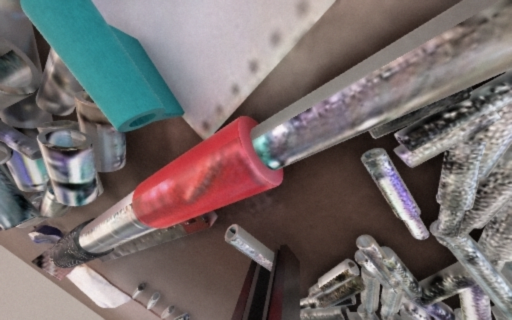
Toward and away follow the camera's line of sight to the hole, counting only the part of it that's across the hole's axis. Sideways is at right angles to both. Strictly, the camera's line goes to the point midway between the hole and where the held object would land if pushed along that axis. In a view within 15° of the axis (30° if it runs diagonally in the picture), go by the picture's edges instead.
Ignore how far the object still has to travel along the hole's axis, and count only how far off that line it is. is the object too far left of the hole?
no

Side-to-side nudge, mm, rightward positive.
-2 mm

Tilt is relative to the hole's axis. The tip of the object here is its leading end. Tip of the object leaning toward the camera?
Yes

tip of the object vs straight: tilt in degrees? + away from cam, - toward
-9.6°

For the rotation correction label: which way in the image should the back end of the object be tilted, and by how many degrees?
Left, 14.1°

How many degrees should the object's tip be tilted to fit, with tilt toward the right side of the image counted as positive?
14.1°

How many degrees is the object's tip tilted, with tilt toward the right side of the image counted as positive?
-14.1°
